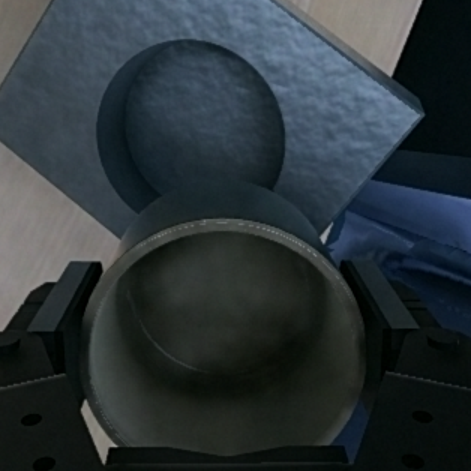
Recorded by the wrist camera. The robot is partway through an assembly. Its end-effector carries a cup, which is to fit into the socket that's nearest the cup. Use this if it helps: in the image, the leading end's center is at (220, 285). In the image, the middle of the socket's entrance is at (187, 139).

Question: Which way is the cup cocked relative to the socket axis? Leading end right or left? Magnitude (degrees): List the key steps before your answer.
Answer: Leading end at (220, 285)
30 mm back along its center line: (222, 339)
If it were straight, that would be at (186, 340)
The difference has a component of 34.8 px right
At about 4.68 px/mm, that's 34.8 / 4.68 = 7.4 mm
Its rear end leans asin(7.4 / 30) = 14° that way, so its leading end points left
So: 14° left
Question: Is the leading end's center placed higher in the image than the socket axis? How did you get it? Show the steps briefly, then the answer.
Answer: Leading end at (220, 285), socket at (187, 139)
Gap along the axis ≈ 32.1 mm
Pushed straight in, it lands at (246, 244)
Its miss has a component of 101.9 px down in the image
Scale that way ≈ 3.27 px/mm
Offset = 101.9 / 3.27 = 31.2 mm
So: no
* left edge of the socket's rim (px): (96, 135)
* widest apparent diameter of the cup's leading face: 219 px
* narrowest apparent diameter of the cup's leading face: 207 px
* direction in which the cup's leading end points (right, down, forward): [0.00, -0.18, 0.98]
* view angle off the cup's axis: 21°
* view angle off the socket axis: 19°
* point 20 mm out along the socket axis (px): (165, 152)
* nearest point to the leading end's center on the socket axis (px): (150, 161)
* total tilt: 14°
